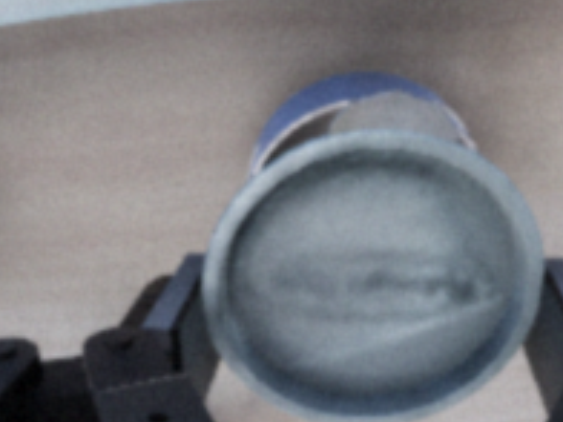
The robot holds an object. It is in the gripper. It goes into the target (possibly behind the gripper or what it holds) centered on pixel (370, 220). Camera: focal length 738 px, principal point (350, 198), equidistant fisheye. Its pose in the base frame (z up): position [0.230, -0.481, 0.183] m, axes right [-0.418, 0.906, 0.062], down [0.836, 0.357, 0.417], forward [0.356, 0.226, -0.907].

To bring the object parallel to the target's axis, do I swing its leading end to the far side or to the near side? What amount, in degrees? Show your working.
If it were straight, the object would be seen about 31° from end-on
It's seen about 30° from end-on
Its rear end leans 31 - 30 = 1° to the near side, so its leading end points to the far side
So: 1 degree to the near side
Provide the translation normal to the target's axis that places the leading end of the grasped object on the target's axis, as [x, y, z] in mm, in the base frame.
[3.4, 4.6, 0.0]
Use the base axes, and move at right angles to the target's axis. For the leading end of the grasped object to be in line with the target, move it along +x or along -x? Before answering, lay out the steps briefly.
Move right ≈ 1.9 mm, along [-0.57, 0.82, 0.00]
Move to the far side ≈ 5.4 mm, along [0.82, 0.57, 0.00]
x: 1.9 × -0.57 + 5.4 × 0.82 = 3.3 mm
So: +x
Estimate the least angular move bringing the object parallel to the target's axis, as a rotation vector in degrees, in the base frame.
[1, 1, 0]
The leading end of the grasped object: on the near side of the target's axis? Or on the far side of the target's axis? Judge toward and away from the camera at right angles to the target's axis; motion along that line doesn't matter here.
near side
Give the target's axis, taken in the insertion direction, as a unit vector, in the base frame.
[0.00, 0.00, -1.00]
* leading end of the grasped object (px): (372, 275)
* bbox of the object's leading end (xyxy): [229, 139, 510, 388]
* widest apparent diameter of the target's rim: 245 px
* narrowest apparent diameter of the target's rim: 217 px
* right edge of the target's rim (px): (491, 198)
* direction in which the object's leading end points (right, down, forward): [-0.08, -0.40, 0.91]
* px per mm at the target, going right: 4.1
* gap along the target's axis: 34.3 mm
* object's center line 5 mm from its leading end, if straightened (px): (374, 288)
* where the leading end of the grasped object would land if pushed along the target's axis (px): (359, 202)
